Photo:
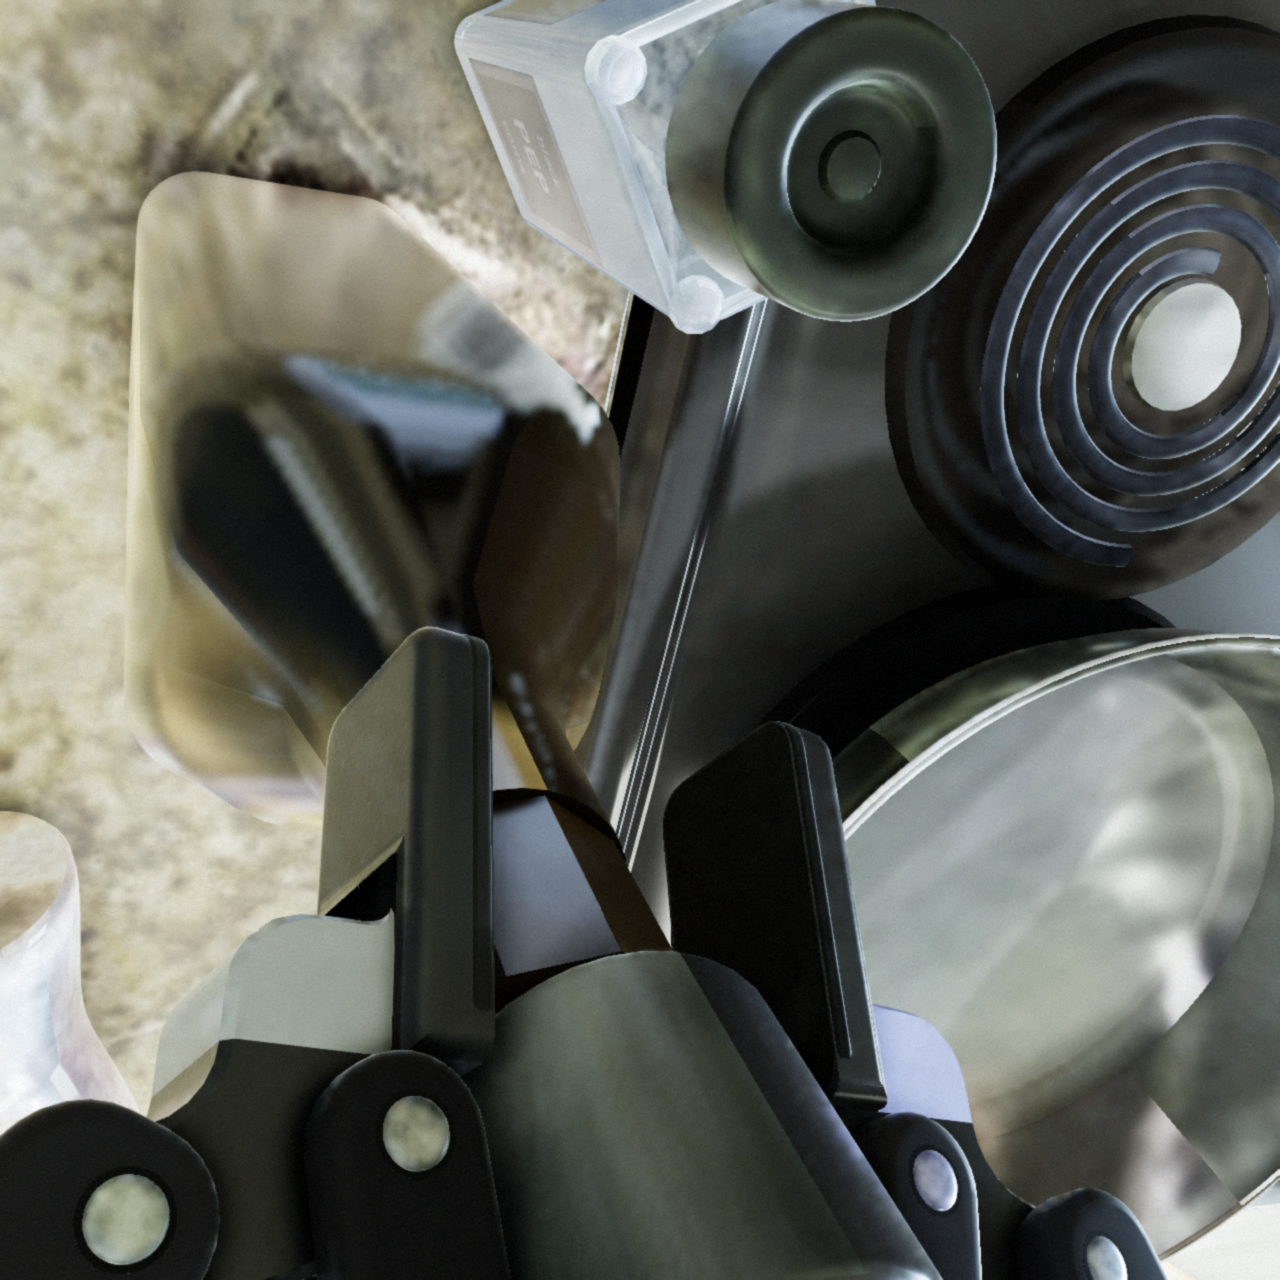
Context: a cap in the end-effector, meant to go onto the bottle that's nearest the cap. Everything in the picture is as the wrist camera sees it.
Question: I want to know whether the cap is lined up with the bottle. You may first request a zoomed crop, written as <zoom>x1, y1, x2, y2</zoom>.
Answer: <zoom>290, 760, 810, 1280</zoom>
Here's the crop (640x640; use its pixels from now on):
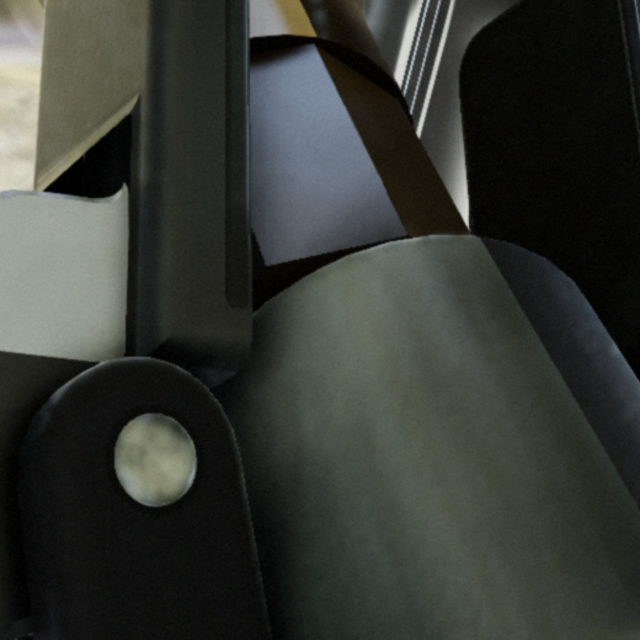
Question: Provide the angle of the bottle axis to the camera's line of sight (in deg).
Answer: 45°
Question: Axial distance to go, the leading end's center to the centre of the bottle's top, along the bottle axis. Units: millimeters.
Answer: 3.1 mm
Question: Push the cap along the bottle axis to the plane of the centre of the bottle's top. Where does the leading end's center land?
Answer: (372, 372)
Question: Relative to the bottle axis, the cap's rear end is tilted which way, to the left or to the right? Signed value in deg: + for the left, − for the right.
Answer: -2
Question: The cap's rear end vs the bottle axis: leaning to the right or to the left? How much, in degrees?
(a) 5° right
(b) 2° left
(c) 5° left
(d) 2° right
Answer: d
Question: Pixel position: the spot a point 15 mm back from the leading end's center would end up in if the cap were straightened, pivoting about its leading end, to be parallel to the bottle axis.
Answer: (457, 574)
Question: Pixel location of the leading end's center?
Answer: (385, 403)
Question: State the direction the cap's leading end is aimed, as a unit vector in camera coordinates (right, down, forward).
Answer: [-0.35, -0.45, 0.82]
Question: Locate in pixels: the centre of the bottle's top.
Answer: (343, 385)
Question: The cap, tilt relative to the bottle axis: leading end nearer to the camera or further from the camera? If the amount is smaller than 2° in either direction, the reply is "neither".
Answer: nearer
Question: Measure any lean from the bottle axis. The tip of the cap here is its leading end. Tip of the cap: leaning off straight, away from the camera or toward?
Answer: Toward
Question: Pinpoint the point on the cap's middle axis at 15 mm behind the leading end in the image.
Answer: (466, 579)
